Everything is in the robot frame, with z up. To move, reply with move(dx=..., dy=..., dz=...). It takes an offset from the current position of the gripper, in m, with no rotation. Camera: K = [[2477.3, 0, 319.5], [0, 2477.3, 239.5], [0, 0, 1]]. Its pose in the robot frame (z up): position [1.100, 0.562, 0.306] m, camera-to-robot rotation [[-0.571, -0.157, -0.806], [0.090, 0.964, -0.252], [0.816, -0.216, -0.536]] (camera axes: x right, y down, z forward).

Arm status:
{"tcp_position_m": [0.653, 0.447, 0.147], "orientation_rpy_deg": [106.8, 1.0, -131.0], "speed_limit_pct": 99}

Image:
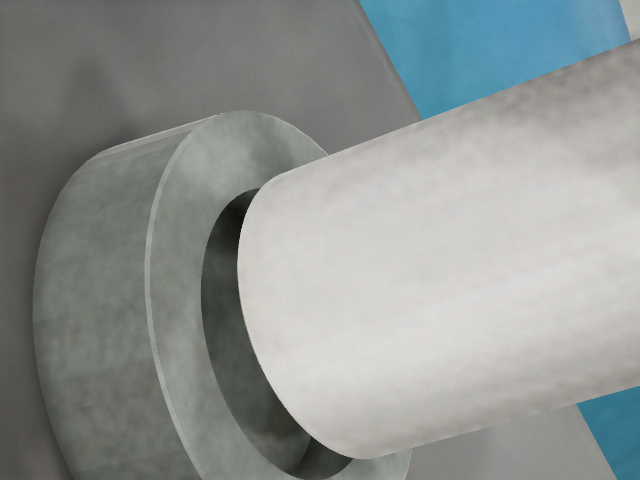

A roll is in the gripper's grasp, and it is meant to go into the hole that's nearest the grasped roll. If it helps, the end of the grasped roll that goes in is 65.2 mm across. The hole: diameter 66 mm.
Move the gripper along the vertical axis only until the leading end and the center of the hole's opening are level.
move(dx=0.000, dy=0.000, dz=-0.013)
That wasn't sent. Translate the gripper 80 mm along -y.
move(dx=0.000, dy=-0.080, dz=0.000)
